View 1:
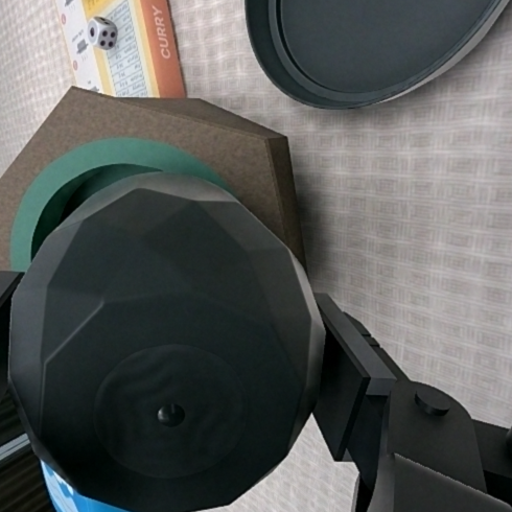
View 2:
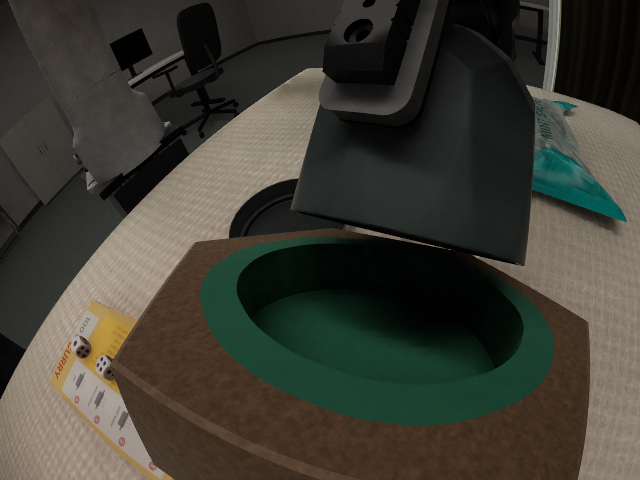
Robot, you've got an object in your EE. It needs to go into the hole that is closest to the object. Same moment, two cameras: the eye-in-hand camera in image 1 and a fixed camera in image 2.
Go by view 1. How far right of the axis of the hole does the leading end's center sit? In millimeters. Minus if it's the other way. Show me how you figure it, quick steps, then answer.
Leading end at x=163, y=284, hole at x=129, y=272
Gap along the axis ≈ 11.0 mm
Pushed straight in, it lands at x=169, y=273
Its miss has a component of 40.5 px right
Scale that way ≈ 2.65 px/mm
Offset = 40.5 / 2.65 = 15.3 mm
Answer: +15.3
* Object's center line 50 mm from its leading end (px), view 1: x=168, y=364
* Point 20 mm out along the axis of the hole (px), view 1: x=110, y=292
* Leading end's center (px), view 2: x=407, y=237
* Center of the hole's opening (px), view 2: x=385, y=285
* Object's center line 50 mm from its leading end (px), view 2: x=433, y=94
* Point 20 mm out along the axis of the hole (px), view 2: x=397, y=213
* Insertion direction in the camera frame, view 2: [-0.10, 0.96, 0.26]
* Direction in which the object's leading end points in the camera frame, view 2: [-0.22, 0.97, 0.06]
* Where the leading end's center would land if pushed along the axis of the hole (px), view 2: x=401, y=270
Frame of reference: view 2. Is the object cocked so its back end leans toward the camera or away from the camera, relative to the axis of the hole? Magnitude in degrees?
Away, 13°
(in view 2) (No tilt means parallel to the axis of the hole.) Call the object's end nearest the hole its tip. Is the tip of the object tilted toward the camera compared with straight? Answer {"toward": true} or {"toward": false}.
{"toward": true}
